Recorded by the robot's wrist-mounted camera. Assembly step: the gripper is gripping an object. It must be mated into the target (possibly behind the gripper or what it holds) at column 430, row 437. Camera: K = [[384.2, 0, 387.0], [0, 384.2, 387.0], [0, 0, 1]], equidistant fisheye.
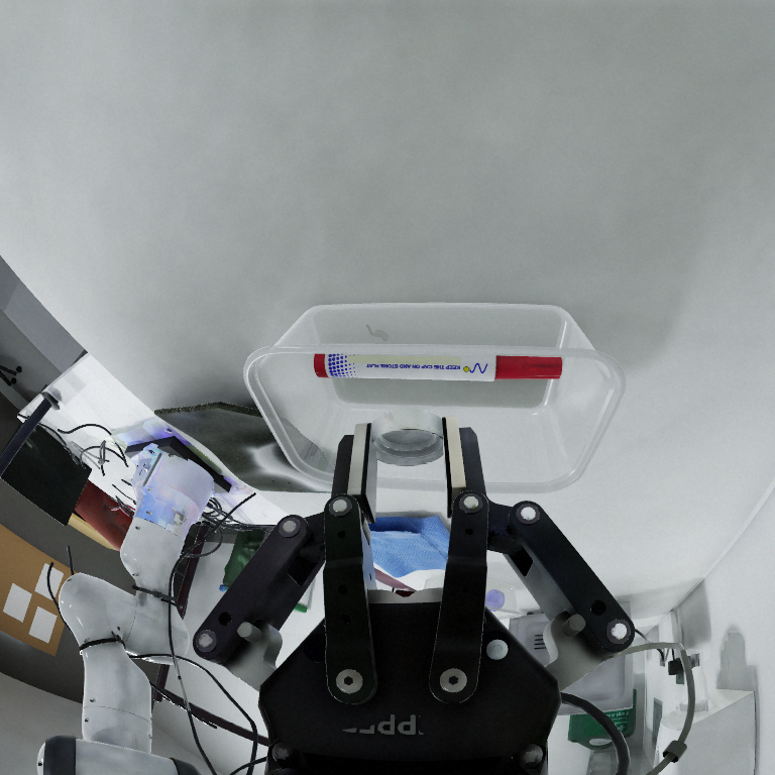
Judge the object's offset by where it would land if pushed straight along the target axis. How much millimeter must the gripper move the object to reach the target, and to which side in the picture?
10.9 mm to the right
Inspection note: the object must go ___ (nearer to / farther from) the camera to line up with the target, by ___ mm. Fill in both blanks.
Farther from, 22.1 mm
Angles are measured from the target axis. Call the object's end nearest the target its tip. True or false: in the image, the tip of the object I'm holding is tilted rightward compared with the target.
False
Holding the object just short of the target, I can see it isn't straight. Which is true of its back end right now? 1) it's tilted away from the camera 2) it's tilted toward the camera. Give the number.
1
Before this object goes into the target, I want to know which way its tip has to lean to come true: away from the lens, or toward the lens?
Away from the lens
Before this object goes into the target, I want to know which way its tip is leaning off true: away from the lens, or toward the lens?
Toward the lens
